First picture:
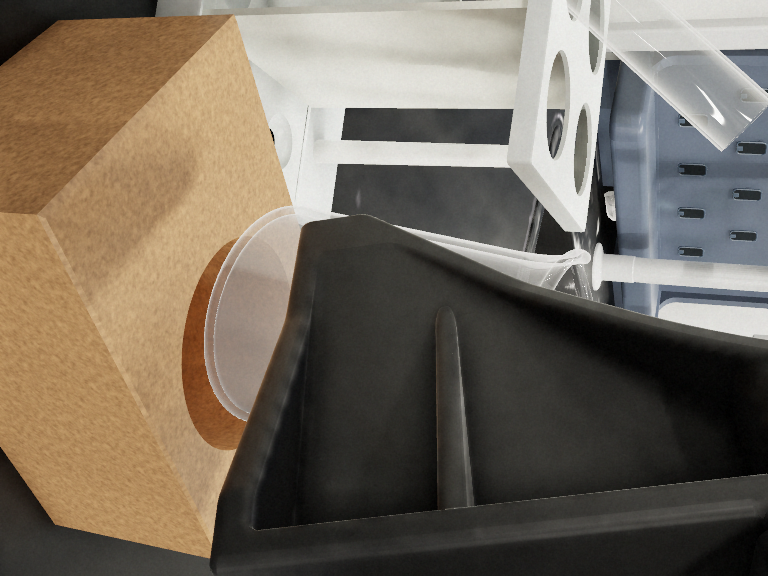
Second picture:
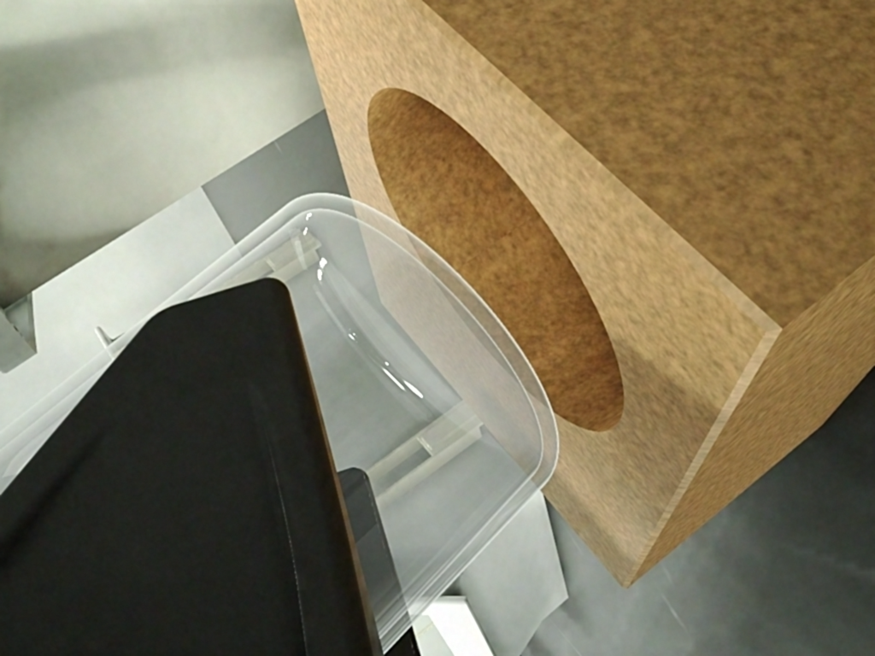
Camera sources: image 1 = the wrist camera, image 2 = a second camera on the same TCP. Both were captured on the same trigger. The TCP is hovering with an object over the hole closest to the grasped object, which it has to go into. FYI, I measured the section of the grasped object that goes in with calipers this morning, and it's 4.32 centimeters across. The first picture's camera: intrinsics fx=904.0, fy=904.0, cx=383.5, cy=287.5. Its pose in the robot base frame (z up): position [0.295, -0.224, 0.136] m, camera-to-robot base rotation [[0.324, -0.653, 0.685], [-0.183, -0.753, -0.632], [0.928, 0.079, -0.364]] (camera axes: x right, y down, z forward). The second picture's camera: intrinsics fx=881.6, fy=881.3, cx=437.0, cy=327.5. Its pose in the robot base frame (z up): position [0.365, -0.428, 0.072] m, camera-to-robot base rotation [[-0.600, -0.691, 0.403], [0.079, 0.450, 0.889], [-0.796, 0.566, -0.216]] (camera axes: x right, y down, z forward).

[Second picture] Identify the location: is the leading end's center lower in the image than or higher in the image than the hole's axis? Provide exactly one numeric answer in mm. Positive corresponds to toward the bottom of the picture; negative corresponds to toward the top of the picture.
2

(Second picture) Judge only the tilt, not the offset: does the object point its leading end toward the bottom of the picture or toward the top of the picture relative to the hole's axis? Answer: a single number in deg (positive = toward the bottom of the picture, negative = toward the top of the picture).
-7

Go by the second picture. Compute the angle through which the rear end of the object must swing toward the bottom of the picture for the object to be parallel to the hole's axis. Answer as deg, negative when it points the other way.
-7

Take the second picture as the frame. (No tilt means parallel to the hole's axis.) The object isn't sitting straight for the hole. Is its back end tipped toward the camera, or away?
Toward

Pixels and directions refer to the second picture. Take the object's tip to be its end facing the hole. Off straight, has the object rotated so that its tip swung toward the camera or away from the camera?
Away from the camera

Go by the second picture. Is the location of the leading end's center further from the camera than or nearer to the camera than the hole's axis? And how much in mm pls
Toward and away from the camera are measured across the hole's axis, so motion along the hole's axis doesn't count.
8 mm further

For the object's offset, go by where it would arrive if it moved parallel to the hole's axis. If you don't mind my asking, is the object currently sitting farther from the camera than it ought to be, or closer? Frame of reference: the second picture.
farther

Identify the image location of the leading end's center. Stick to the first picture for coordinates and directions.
(266, 310)

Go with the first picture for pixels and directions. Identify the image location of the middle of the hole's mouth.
(243, 342)

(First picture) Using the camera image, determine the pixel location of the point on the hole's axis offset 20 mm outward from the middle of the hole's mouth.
(331, 353)

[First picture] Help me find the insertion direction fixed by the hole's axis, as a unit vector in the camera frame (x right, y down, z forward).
[-0.93, -0.08, 0.36]

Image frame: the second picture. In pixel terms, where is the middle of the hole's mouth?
(484, 268)

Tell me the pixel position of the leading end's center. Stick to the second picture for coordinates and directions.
(431, 330)

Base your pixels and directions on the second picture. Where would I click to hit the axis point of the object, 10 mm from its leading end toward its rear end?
(369, 386)

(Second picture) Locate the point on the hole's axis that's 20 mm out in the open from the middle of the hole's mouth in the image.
(335, 373)

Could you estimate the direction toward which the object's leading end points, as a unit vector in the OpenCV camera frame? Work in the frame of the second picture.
[0.70, -0.64, 0.32]

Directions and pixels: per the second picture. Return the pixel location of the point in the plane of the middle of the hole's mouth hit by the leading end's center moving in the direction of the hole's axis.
(479, 296)

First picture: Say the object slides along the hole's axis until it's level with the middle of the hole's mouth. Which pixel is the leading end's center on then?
(234, 307)

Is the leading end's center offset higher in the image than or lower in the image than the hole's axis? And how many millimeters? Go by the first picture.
7 mm higher
